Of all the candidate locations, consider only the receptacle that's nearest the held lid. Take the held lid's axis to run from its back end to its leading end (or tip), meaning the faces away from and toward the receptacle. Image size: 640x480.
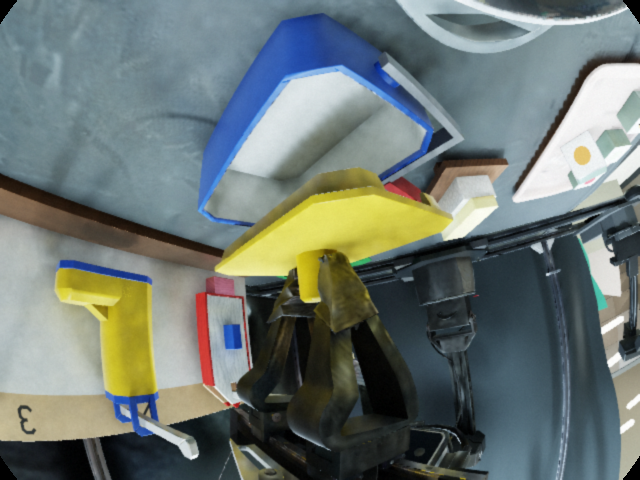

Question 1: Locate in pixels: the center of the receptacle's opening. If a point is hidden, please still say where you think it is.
(300, 181)

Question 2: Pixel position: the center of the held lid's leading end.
(314, 229)

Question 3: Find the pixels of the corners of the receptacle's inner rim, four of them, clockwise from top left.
(311, 56), (440, 141), (296, 232), (198, 218)

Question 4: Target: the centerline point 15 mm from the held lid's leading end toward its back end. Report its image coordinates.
(317, 258)

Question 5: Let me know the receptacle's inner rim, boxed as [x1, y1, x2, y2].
[198, 56, 440, 232]

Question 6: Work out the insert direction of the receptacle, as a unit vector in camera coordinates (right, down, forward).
[-0.12, -0.94, 0.32]

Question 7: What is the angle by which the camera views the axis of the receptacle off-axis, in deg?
58 deg

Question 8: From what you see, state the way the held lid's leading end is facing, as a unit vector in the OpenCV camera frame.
[-0.12, -0.96, 0.27]

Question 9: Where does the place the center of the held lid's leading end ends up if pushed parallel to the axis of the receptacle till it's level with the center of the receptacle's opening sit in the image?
(310, 195)

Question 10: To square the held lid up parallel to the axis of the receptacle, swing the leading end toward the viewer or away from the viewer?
away

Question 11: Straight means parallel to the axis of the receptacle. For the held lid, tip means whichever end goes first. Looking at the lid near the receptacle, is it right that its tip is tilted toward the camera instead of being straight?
Yes

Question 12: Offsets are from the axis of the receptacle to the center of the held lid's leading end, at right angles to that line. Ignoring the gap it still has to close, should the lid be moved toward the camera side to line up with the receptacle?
Yes

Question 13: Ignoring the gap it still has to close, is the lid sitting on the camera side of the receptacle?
No
